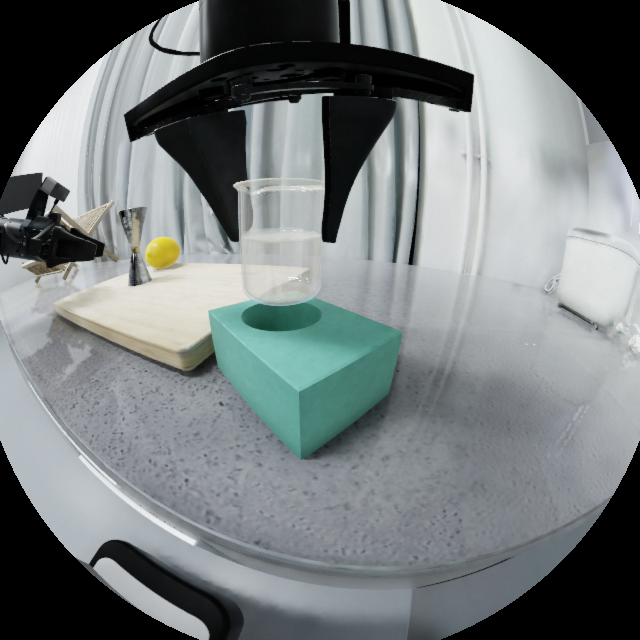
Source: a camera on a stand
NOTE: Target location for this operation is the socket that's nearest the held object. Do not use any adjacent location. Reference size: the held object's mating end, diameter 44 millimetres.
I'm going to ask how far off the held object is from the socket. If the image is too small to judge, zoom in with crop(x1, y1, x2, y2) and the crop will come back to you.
crop(150, 130, 370, 350)
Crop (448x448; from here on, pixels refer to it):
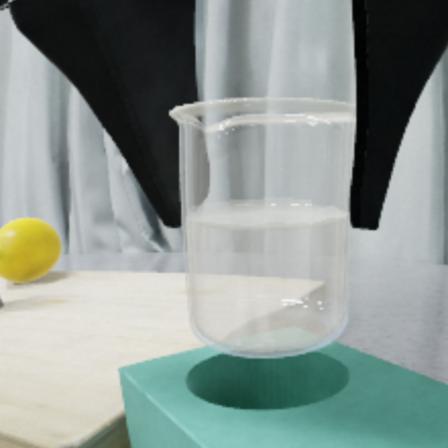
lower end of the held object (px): [269, 331]
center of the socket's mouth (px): [267, 373]
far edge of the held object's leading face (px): [269, 308]
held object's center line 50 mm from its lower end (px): [268, 148]
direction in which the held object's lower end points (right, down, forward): [-0.04, 0.88, 0.47]
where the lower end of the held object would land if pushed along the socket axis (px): [270, 367]
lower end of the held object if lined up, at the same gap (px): [266, 337]

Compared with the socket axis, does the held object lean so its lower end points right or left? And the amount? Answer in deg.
right, 1°

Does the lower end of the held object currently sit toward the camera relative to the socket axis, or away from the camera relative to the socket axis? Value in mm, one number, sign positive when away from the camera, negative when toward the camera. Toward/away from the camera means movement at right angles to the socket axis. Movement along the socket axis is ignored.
4.8

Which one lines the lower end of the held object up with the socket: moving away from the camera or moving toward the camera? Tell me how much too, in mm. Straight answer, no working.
toward, 4.8 mm

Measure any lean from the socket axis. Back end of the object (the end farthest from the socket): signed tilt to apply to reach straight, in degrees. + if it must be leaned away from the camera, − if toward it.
5°

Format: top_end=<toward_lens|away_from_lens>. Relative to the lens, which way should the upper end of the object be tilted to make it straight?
top_end=away_from_lens

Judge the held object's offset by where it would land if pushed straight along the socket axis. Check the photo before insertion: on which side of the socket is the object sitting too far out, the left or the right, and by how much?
The right, 0.9 mm

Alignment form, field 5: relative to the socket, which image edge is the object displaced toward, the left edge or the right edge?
Right edge
